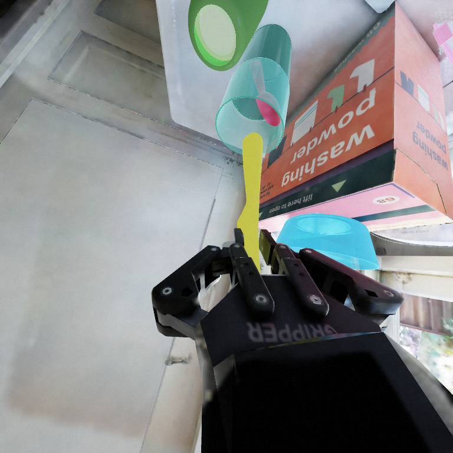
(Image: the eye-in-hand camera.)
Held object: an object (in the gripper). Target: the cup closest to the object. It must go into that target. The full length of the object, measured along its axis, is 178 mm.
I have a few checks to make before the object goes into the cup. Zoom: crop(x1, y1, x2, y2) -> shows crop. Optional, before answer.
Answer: crop(170, 60, 330, 220)
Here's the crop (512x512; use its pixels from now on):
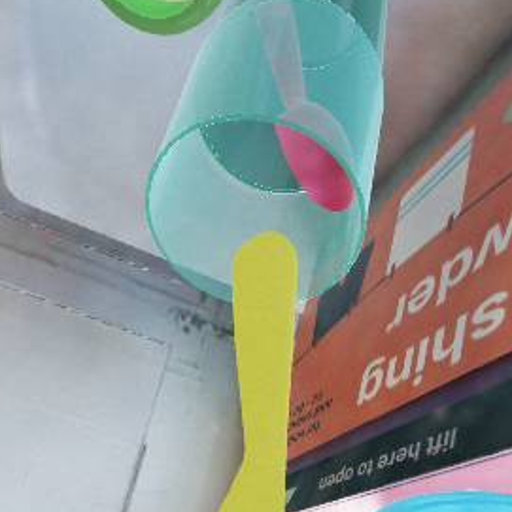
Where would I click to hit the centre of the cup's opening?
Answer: (251, 229)
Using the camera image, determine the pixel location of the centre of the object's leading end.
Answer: (268, 232)
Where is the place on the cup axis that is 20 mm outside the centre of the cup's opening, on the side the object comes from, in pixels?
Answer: (240, 270)
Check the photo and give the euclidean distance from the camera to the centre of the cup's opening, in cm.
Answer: 23.5 cm
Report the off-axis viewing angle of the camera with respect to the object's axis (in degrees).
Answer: 49°
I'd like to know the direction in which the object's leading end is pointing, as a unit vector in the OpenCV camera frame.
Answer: [0.05, -0.98, 0.17]
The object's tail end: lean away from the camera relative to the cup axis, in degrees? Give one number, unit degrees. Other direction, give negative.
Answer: 3
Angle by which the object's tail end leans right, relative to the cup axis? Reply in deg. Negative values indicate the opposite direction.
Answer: 11
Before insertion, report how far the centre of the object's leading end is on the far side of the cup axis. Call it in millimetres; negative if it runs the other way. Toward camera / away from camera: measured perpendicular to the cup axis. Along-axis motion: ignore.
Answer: -3
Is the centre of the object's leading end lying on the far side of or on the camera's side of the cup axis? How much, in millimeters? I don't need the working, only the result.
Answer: camera's side, 3 mm
